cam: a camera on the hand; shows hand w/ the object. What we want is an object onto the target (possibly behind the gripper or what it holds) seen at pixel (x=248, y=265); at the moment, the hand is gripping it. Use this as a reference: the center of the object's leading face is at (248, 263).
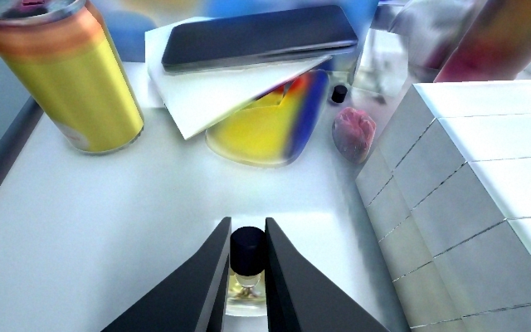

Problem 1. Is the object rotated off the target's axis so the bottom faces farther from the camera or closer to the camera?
closer

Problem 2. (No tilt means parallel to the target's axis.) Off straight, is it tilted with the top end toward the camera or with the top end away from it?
Top away

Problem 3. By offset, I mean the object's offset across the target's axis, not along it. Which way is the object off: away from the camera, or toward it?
toward

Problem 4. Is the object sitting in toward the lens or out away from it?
in
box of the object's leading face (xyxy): [229, 251, 266, 277]
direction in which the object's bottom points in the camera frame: [-0.05, 0.93, 0.36]
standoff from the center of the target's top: 5.1 mm
